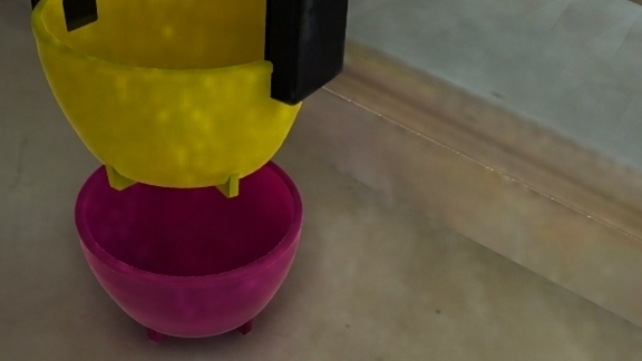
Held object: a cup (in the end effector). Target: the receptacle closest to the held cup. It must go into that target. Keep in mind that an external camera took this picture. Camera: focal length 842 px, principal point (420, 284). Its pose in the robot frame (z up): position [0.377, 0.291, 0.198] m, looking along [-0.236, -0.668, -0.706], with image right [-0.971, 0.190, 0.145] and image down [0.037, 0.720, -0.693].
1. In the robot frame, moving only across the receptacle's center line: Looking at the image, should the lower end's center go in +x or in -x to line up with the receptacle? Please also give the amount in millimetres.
-x, 0.1 mm
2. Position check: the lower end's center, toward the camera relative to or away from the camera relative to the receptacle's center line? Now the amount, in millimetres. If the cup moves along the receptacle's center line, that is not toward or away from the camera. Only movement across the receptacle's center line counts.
toward, 8.6 mm
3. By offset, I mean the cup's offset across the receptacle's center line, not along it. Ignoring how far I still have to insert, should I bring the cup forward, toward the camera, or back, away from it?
I should bring it back.
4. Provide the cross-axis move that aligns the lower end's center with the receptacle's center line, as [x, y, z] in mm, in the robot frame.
[-0.1, -8.6, 0.0]
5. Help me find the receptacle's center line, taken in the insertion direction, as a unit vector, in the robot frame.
[0.00, 0.00, -1.00]
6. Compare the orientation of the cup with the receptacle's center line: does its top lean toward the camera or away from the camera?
away
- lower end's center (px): (187, 154)
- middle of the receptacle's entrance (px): (191, 203)
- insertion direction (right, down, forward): [-0.14, 0.69, 0.71]
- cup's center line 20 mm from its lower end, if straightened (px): (183, 82)
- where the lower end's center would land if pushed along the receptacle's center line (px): (191, 225)
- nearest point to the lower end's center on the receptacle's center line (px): (187, 132)
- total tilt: 7°
